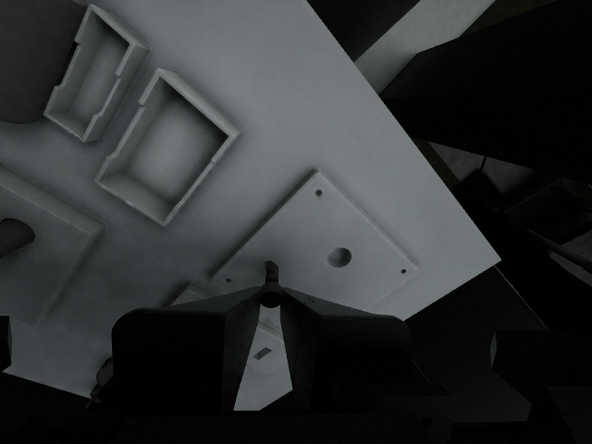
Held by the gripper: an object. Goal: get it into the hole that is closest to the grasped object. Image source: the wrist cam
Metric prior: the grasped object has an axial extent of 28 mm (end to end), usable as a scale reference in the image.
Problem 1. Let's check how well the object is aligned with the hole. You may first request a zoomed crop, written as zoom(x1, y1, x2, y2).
zoom(230, 230, 330, 330)
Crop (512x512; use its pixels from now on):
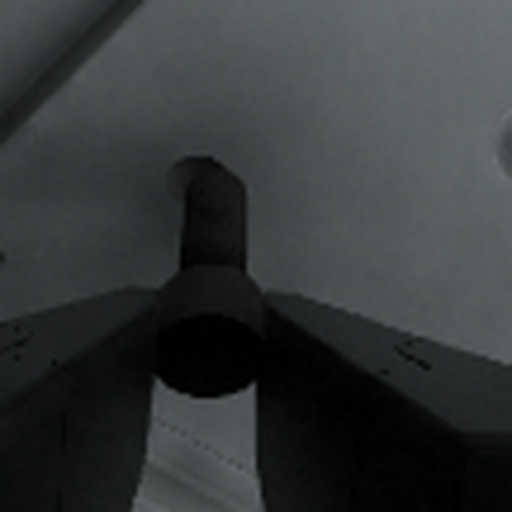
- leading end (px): (216, 195)
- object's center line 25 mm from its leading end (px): (209, 336)
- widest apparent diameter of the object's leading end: 63 px
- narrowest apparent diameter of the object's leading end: 50 px
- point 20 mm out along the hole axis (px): (187, 289)
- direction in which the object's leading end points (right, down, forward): [-0.06, -0.44, 0.89]
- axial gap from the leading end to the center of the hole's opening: 5.5 mm
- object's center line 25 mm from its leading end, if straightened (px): (206, 340)
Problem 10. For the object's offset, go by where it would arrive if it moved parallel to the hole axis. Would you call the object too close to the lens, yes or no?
Yes
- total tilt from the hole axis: 2 degrees
